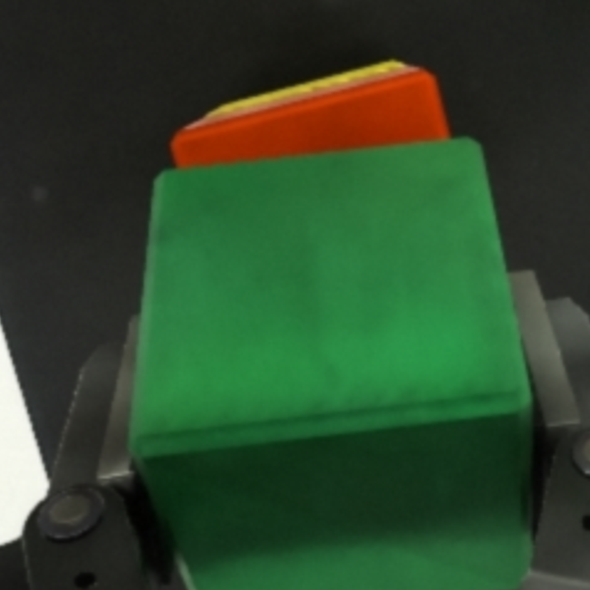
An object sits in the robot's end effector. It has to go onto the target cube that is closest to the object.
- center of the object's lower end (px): (335,253)
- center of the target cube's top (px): (335,231)
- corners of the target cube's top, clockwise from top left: (170,137), (431,70), (494,323), (239,392)
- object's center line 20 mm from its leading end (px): (340,351)
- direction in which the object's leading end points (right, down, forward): [-0.10, -0.66, 0.74]
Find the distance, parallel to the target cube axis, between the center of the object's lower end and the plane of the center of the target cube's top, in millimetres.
Hard to tell when looking along the axis: probably 8 to 30 mm. A look from the side would help.
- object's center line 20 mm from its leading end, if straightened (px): (335,278)
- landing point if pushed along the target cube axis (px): (335,233)
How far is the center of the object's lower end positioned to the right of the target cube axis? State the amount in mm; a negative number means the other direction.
0.0
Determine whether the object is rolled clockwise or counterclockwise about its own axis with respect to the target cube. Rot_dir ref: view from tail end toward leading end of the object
clockwise
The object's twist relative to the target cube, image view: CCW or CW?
CW
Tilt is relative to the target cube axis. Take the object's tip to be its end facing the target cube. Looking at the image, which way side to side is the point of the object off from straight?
Left
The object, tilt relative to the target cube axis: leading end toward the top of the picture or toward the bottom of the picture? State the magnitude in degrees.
37° up
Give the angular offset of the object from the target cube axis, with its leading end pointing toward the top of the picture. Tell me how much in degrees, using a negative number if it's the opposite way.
37
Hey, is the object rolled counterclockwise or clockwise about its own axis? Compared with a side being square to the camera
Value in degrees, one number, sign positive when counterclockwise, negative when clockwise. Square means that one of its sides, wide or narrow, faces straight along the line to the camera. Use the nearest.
4
